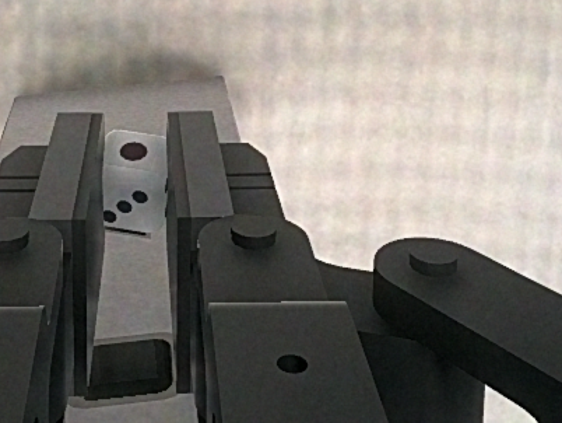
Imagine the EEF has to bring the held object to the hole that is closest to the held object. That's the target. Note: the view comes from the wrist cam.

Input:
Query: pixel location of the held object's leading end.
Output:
(134, 209)
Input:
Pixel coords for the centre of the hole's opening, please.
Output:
(125, 368)
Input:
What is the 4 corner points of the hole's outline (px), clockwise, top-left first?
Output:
(80, 347), (170, 337), (173, 391), (75, 402)
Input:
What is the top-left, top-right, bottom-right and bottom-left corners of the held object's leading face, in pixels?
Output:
(109, 179), (176, 189), (160, 241), (89, 229)
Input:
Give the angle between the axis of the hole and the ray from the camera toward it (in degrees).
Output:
58
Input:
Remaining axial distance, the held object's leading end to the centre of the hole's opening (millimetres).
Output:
25.7 mm
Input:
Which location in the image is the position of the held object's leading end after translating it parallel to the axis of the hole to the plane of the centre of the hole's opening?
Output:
(149, 366)
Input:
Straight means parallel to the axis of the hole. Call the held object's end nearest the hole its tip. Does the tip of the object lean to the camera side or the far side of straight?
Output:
It leans to the far side, by 20°.
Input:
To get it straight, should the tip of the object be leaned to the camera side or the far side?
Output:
Lean it 20° to the camera side.
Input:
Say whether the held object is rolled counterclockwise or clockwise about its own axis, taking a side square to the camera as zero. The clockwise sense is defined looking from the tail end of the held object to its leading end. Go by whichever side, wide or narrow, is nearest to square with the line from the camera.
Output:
clockwise
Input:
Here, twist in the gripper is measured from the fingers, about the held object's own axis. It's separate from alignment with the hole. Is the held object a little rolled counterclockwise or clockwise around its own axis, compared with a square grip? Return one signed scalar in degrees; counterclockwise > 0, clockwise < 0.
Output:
-14
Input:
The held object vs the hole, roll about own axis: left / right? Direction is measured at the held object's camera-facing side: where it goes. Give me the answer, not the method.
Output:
left
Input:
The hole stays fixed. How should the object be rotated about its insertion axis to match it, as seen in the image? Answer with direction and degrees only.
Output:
counterclockwise 15 degrees
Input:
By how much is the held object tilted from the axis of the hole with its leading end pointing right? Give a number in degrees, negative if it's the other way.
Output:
-4
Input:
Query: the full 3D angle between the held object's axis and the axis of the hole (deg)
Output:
20
